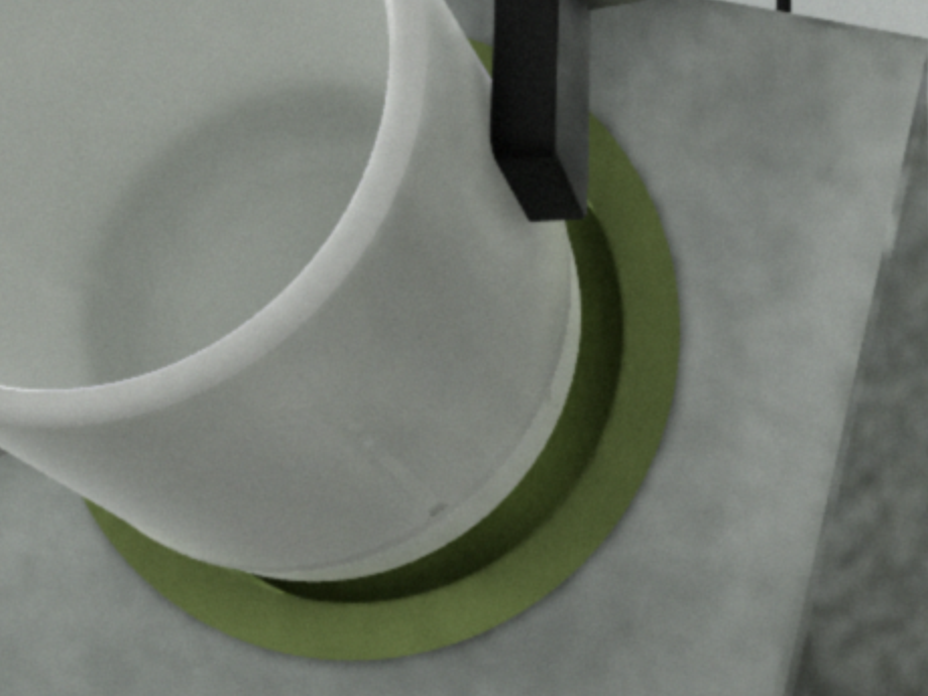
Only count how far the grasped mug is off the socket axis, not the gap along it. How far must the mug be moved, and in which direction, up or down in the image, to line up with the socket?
0.9 mm up

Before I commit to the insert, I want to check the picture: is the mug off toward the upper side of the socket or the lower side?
It's off toward the lower side in the picture.

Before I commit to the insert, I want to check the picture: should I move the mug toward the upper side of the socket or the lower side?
Move it toward the upper side in the picture.

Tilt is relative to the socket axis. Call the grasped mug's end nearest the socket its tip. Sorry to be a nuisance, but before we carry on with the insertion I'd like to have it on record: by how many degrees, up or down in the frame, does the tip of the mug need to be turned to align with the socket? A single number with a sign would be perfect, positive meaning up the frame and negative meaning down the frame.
+7°

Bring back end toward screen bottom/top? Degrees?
Toward screen bottom, 7°

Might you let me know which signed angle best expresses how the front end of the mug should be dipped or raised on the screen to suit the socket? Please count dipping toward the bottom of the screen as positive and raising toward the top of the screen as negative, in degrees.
-7°

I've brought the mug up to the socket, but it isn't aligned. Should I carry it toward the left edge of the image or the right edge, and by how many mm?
The right edge, 1.7 mm

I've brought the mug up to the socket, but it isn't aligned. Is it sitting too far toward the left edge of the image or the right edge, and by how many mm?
The left edge, 1.7 mm

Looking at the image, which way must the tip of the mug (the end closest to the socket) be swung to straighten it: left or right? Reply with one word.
left
